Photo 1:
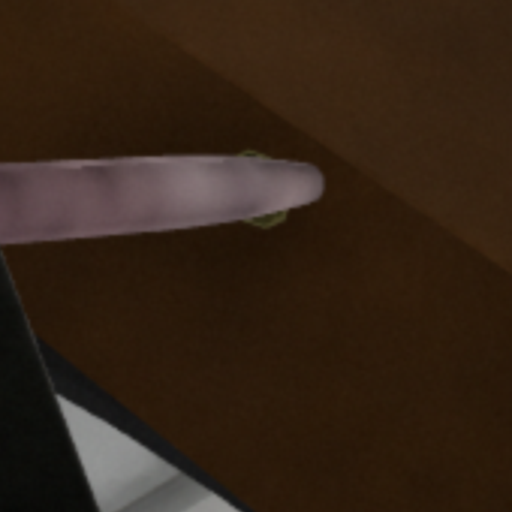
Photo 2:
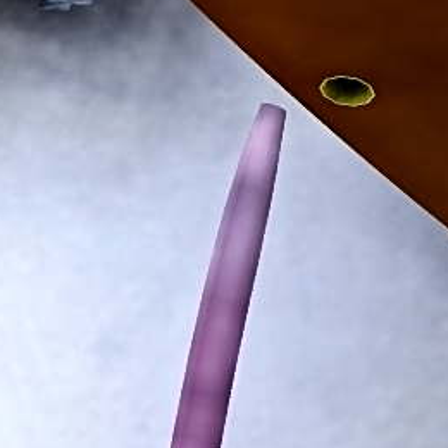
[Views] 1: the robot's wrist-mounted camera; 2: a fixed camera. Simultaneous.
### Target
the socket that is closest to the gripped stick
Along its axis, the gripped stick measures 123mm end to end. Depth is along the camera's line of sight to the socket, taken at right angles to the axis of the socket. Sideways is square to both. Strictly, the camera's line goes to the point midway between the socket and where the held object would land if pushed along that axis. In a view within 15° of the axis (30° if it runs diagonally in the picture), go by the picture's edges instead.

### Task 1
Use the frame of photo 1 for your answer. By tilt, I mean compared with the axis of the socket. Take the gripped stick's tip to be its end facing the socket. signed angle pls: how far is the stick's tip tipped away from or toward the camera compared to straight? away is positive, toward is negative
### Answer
+7.8°
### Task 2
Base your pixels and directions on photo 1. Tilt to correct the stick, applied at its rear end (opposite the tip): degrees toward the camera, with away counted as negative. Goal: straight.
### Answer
-7.8°
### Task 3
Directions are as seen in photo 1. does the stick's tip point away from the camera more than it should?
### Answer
yes
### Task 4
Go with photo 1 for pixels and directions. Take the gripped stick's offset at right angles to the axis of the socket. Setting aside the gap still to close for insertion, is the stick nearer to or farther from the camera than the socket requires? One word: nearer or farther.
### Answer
nearer
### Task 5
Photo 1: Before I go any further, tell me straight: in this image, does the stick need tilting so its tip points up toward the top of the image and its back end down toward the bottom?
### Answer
Yes
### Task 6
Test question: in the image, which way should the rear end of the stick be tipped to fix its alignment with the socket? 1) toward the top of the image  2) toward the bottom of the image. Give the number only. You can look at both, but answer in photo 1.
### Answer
2
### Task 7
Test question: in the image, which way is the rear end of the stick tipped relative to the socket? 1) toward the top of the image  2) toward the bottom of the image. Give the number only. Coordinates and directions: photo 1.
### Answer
1
